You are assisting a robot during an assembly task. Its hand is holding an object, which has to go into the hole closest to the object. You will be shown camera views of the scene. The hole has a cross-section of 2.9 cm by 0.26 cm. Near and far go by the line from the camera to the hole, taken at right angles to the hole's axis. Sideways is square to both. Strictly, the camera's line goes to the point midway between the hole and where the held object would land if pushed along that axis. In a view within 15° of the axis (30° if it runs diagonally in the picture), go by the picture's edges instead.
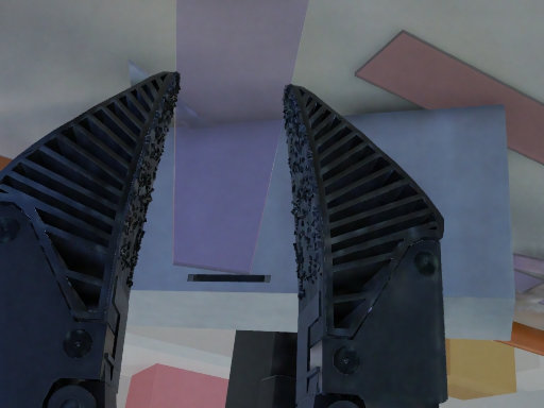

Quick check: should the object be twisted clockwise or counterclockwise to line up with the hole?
clockwise
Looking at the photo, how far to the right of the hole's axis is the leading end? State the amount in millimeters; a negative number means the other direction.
-2.0
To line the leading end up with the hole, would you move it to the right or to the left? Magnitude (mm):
Right, 2.0 mm
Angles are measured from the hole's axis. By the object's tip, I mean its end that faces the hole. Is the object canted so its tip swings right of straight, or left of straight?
Left
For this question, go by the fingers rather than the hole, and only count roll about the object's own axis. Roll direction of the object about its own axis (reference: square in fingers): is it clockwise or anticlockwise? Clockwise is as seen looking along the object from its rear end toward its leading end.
Clockwise
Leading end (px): (211, 268)
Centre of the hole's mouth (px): (228, 278)
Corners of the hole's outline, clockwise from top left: (194, 274), (264, 275), (264, 281), (192, 280)
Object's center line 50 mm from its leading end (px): (221, 186)
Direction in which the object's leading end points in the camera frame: [-0.13, 0.58, 0.81]
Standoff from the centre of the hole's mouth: 11.4 mm
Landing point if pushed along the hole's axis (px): (222, 280)
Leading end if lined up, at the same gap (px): (217, 266)
